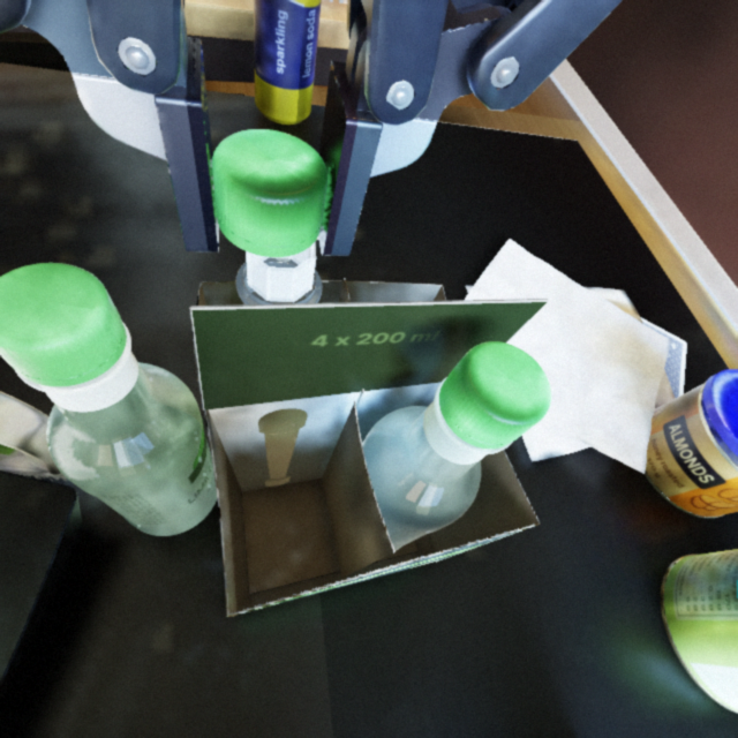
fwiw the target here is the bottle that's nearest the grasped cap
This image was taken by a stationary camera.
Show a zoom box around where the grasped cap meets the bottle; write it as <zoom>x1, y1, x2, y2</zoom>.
<zoom>150, 140, 330, 320</zoom>
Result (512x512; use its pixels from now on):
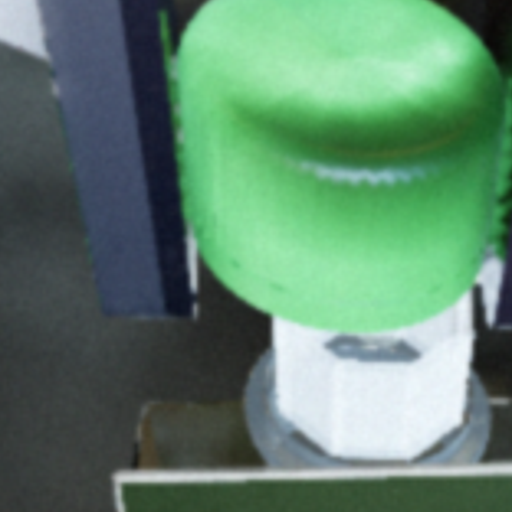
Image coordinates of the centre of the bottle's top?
(375, 299)
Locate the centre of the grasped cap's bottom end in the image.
(342, 229)
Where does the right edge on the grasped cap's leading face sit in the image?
(485, 246)
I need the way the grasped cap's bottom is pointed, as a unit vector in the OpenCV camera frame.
[-0.22, 0.49, 0.84]
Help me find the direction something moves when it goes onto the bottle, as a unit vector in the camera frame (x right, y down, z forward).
[-0.21, 0.50, 0.84]
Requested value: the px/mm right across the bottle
10.3
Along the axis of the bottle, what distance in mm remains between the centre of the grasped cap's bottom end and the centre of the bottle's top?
11 mm
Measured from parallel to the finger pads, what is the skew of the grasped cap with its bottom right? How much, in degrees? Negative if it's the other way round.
-0.1
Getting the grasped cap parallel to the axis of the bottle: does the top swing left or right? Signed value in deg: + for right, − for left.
-0.4
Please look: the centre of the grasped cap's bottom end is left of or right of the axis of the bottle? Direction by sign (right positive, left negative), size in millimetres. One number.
-3
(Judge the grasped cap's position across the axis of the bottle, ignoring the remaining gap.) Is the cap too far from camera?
No
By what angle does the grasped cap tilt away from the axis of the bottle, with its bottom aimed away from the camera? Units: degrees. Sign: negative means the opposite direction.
+0.8
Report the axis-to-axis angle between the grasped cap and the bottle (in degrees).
0.9°
